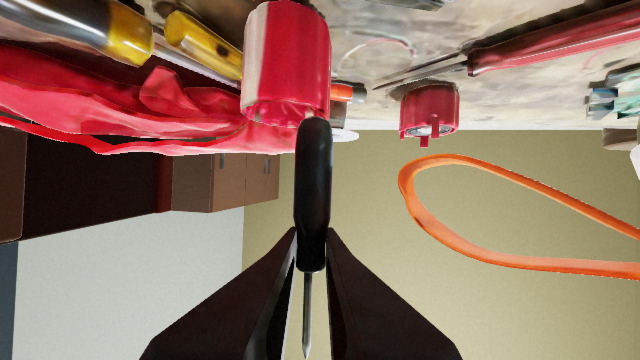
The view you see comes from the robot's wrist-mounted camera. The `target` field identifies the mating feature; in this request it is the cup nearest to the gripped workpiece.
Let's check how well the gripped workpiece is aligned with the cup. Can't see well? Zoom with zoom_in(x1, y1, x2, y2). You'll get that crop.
zoom_in(130, 0, 400, 270)
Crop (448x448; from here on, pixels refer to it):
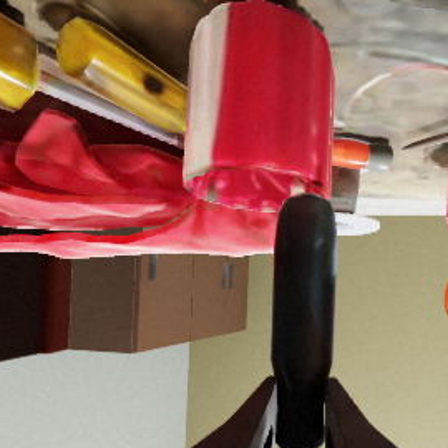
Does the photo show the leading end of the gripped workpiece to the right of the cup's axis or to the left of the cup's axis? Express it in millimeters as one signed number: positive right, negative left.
+16.4
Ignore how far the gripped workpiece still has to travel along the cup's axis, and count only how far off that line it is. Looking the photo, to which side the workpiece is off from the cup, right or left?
Right
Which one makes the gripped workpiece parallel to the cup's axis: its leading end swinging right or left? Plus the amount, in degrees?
right, 0.5 deg
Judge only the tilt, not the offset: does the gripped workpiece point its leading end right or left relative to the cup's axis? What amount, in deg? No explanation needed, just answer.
left, 0.5 deg
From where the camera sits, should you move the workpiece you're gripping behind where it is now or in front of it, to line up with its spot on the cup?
Behind
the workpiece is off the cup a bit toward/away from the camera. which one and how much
toward, 9.4 mm
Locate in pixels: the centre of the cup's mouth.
(259, 193)
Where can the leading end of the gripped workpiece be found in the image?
(307, 196)
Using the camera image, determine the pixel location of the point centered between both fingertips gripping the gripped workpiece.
(301, 391)
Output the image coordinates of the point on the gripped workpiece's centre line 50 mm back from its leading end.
(303, 348)
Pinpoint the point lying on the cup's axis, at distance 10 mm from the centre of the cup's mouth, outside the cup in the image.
(257, 221)
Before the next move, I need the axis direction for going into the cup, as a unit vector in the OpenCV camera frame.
[0.04, -1.00, 0.01]
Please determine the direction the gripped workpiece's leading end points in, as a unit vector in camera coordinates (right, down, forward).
[0.03, -1.00, 0.02]
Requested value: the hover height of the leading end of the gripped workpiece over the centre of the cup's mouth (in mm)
2.8 mm
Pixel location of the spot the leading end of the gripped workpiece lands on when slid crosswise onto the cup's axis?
(258, 201)
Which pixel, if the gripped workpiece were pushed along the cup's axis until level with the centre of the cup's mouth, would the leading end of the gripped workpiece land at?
(307, 188)
